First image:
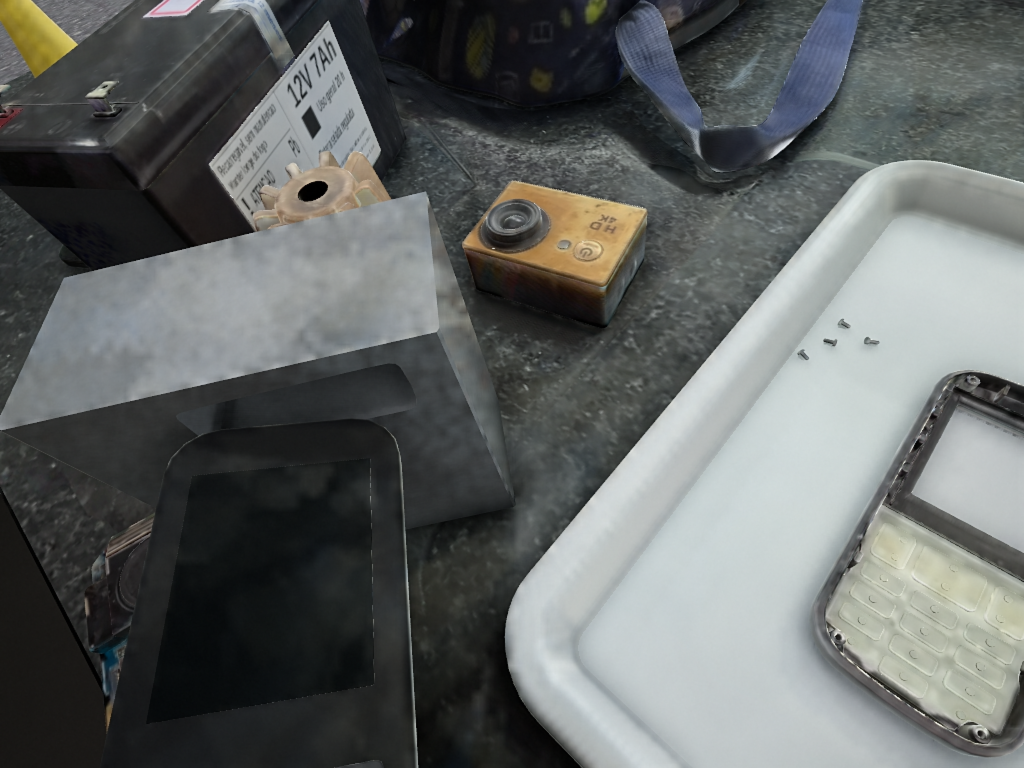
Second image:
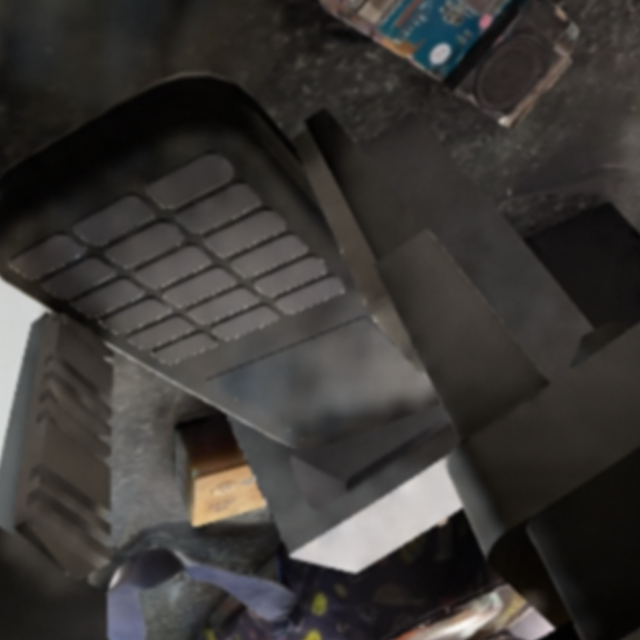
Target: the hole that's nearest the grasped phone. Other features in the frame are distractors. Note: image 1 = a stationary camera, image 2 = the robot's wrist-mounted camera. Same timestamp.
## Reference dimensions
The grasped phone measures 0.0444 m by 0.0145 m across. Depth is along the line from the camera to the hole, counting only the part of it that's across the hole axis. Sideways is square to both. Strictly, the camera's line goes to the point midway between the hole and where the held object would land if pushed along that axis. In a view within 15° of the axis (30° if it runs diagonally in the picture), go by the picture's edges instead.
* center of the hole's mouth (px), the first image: (301, 408)
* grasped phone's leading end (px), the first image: (295, 437)
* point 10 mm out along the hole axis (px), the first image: (297, 451)
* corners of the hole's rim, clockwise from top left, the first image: (166, 412), (397, 361), (423, 406), (219, 451)
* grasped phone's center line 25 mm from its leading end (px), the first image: (286, 552)
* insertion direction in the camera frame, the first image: [-0.15, -0.81, 0.56]
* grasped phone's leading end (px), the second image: (379, 400)
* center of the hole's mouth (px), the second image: (380, 432)
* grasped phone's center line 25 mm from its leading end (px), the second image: (334, 365)
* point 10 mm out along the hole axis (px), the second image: (364, 420)
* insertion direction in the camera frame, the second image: [0.42, 0.45, 0.79]
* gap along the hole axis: 3 mm
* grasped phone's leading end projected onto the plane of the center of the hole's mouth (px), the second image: (383, 403)
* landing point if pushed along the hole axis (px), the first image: (296, 426)
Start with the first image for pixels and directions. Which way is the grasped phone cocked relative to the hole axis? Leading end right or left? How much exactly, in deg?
1° left
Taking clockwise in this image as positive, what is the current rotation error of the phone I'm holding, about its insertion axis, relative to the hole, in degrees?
+16°
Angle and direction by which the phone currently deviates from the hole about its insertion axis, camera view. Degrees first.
16° clockwise
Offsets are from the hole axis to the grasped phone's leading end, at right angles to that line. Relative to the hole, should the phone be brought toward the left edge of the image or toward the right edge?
It should be brought toward the right edge.
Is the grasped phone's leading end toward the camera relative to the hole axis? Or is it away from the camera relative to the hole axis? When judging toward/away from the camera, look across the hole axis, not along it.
away
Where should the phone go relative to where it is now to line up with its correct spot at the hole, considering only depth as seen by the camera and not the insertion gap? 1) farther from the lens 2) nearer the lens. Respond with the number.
2
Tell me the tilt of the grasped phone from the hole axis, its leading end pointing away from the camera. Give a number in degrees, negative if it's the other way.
0
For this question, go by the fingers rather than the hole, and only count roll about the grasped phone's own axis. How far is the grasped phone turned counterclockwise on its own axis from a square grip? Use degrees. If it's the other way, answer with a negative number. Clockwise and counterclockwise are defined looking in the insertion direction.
-14
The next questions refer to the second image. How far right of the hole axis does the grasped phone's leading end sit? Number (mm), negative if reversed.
1
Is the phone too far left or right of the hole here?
right
